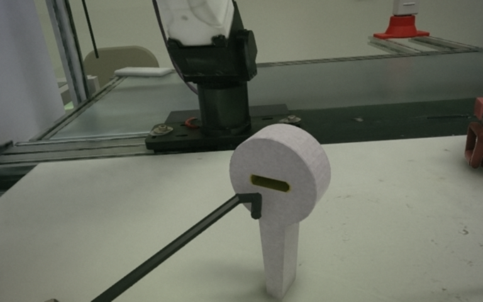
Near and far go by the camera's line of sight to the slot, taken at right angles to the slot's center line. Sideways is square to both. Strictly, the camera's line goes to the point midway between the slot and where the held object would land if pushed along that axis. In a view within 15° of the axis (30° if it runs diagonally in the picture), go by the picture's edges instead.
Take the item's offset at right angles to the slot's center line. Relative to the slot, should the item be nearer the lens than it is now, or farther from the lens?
Farther
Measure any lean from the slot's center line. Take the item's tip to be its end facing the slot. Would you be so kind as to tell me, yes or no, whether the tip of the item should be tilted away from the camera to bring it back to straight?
Yes
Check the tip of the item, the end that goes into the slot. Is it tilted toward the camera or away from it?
Toward the camera
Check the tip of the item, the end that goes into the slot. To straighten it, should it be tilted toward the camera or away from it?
Away from it
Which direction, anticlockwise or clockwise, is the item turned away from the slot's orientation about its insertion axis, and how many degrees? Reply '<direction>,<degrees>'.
anticlockwise,5.0
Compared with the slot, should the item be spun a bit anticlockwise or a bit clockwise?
clockwise
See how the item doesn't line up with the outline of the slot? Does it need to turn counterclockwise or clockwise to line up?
clockwise
